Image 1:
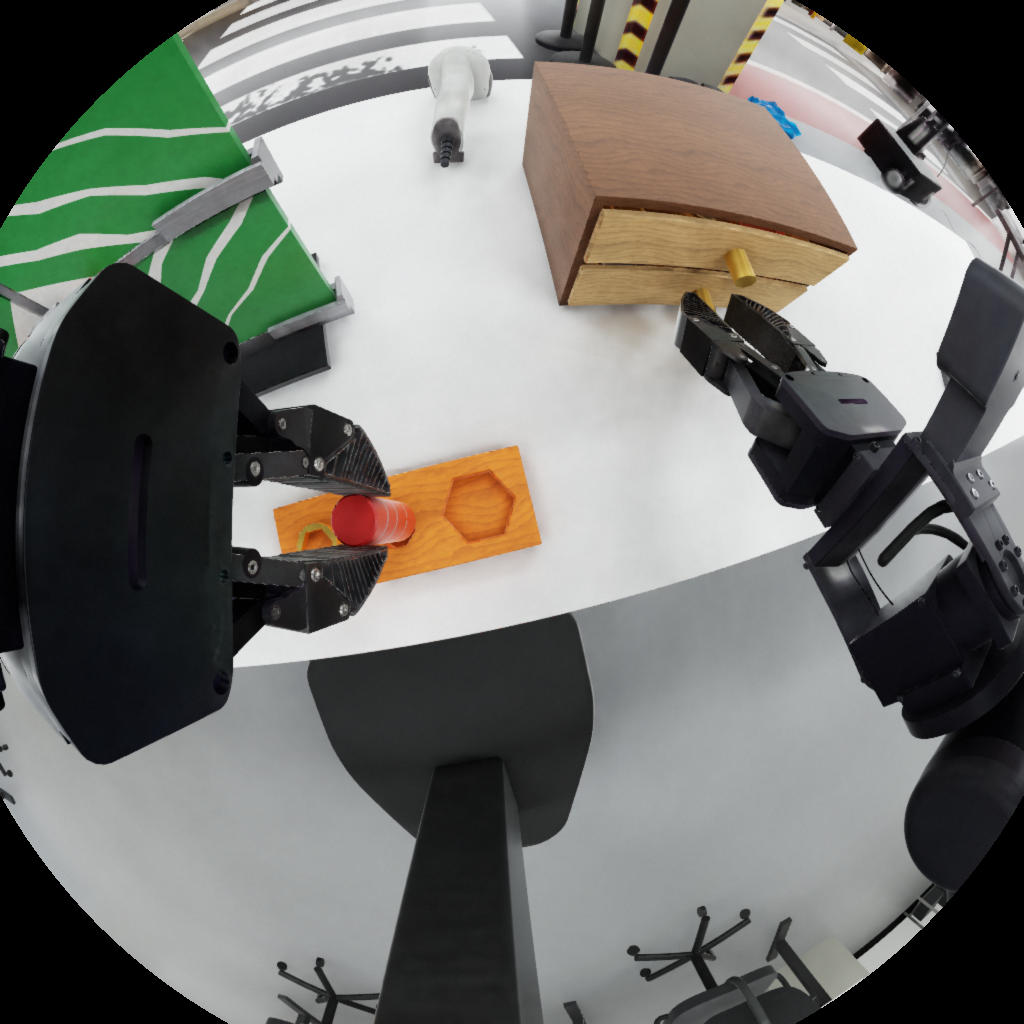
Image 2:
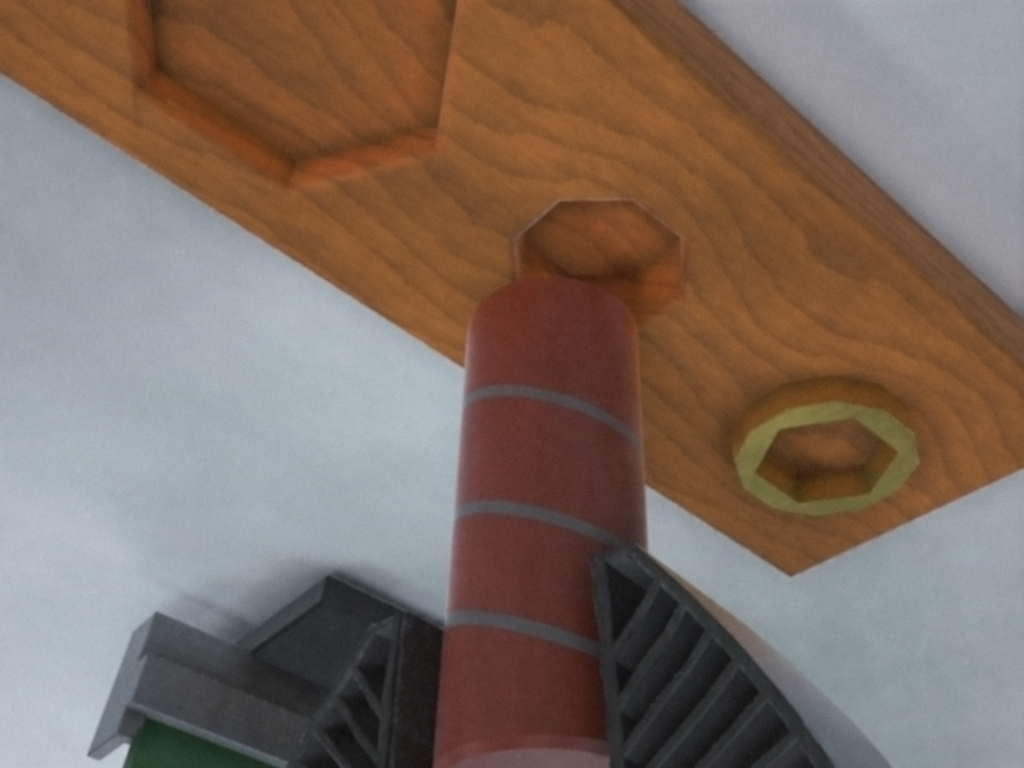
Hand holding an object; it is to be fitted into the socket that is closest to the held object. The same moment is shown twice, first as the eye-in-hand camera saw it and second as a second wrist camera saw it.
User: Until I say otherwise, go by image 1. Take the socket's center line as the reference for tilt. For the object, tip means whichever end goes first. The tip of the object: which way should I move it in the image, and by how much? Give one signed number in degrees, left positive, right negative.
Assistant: 5°
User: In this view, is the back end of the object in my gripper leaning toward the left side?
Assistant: Yes
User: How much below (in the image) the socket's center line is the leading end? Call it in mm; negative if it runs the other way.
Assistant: -3.5
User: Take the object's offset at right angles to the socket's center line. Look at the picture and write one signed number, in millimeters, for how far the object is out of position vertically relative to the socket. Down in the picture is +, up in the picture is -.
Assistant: -3.5 mm
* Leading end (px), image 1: (397,521)
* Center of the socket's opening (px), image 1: (394,527)
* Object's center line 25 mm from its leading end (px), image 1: (382,521)
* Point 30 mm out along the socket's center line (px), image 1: (382,527)
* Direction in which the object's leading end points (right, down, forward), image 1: [0.04, 0.03, 1.00]
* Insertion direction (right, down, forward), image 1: [-0.06, 0.03, 1.00]
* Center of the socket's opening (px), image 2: (598,271)
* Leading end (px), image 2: (552,331)
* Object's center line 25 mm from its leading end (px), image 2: (550,477)
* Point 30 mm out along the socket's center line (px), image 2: (590,416)
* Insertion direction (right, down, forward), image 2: [0.09, -0.73, 0.68]
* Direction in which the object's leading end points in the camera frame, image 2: [0.03, -0.78, 0.63]
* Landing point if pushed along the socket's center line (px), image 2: (558,256)
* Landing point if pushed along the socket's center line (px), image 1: (402,521)
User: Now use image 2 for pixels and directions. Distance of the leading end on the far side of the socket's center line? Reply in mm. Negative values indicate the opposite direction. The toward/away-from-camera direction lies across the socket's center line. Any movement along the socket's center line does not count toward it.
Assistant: -2.4
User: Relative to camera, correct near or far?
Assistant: Far
